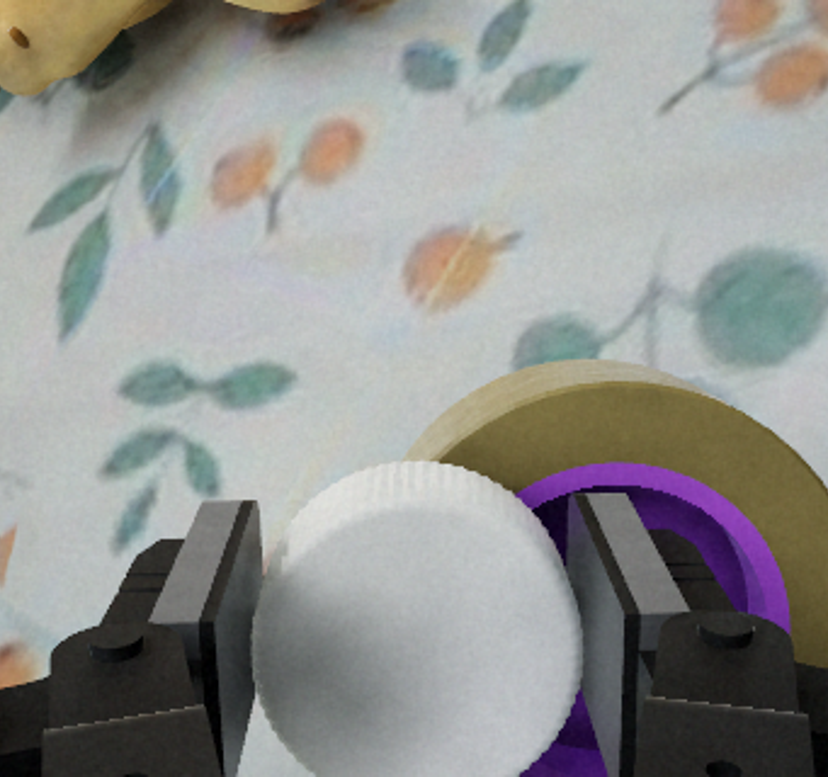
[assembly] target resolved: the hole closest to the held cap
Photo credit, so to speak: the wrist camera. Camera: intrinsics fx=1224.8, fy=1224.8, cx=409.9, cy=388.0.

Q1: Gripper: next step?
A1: Swing the held cap's rear end 4° toward the viewer, pivoting on its leading end. Move the held cap 25 mm to the right and 11 mm away from the viewer. Then guide it straight in.
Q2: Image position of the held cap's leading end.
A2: (415, 608)
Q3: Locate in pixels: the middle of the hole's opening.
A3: (614, 635)
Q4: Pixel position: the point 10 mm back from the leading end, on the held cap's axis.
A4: (416, 638)
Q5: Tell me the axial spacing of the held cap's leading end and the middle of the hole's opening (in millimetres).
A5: 3 mm
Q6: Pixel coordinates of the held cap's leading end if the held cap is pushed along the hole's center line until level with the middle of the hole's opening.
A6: (415, 602)
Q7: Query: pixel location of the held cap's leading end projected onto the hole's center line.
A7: (617, 641)
